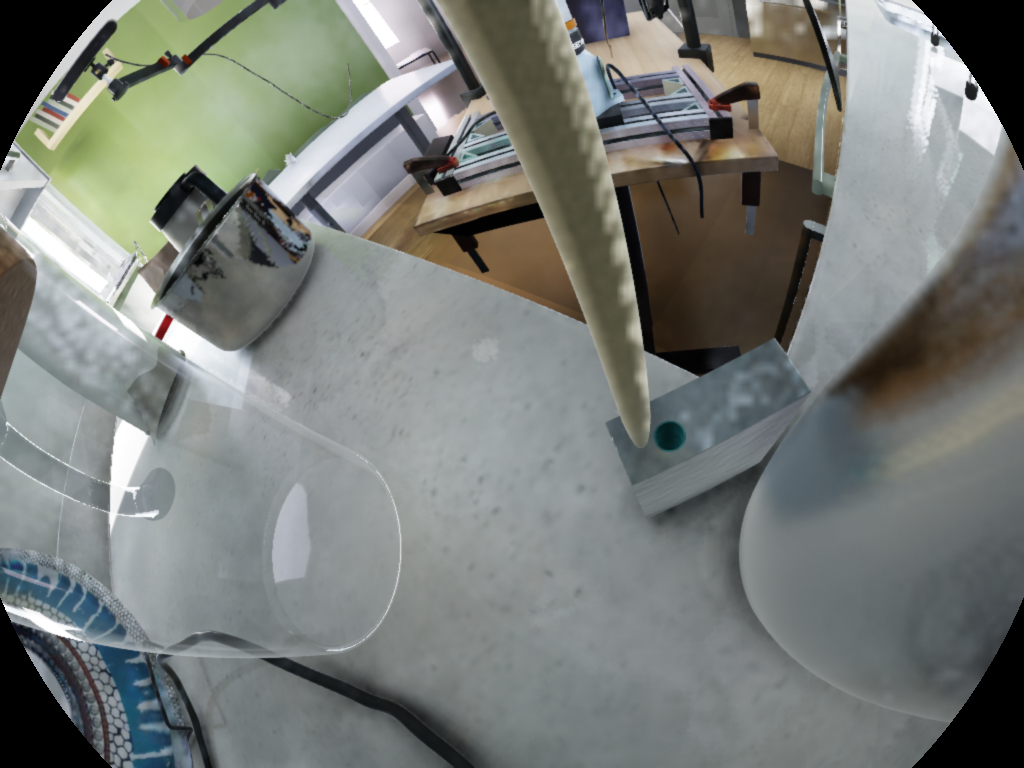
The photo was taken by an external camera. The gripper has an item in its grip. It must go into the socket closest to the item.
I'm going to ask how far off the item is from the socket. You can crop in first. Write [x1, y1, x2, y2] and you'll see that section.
[570, 360, 720, 510]
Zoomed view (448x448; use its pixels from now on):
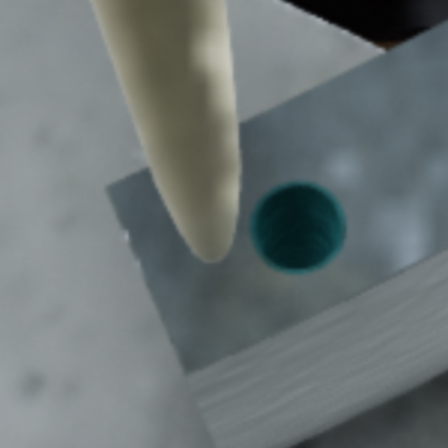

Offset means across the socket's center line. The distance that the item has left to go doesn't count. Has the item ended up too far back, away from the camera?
No

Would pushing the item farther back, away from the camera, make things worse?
No

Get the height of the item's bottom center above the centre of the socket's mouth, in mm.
3

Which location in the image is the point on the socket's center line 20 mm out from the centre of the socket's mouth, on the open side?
[295, 113]

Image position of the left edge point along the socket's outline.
[254, 233]

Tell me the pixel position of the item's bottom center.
[212, 247]

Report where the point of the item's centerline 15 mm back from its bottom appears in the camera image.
[197, 172]

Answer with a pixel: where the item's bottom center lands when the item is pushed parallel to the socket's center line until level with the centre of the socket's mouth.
[215, 260]

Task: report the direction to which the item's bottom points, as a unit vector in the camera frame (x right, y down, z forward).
[0.36, 0.43, 0.83]

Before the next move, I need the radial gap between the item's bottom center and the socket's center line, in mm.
7

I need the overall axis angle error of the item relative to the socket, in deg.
1
